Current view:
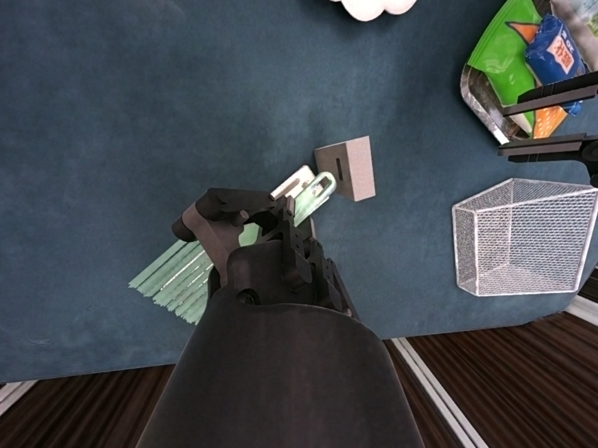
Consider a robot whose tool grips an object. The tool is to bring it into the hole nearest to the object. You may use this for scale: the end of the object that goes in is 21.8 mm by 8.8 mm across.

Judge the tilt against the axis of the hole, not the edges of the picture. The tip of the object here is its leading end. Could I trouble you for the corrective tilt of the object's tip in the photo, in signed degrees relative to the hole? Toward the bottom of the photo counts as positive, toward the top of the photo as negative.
+25.9°

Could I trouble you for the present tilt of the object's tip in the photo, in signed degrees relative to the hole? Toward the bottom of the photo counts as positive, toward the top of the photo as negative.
-25.9°

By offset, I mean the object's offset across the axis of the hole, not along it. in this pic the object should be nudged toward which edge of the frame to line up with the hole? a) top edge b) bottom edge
a

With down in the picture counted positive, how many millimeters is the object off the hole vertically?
4.4 mm

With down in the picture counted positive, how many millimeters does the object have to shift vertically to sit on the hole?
-4.4 mm
